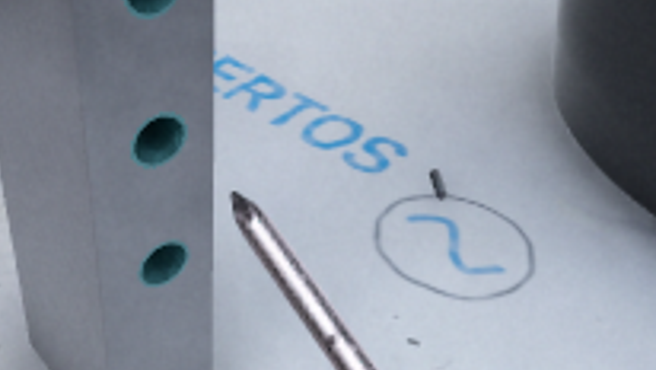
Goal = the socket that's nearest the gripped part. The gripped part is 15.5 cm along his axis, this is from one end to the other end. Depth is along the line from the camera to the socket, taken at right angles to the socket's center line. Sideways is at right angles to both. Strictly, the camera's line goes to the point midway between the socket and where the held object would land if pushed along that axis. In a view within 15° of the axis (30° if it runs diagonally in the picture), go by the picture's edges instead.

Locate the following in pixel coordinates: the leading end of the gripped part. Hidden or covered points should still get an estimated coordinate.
(233, 193)
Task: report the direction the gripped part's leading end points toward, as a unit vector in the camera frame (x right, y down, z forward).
[-0.52, -0.73, 0.45]
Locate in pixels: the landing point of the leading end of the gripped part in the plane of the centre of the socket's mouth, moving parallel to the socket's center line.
(162, 128)
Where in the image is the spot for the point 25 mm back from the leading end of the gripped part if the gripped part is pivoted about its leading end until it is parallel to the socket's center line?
(348, 298)
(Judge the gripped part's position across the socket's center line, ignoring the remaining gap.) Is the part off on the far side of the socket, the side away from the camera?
No
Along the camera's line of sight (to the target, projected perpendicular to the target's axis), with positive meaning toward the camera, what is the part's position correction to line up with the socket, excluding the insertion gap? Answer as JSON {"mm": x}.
{"mm": -1.3}
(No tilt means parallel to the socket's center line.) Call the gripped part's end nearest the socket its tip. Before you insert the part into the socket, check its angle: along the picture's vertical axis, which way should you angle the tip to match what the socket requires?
Down
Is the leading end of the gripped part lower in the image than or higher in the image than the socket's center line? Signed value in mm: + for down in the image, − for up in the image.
-1.7
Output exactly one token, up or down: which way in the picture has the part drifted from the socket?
up
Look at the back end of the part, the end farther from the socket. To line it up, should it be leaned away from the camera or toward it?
Toward it
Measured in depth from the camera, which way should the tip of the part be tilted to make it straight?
Away from the camera
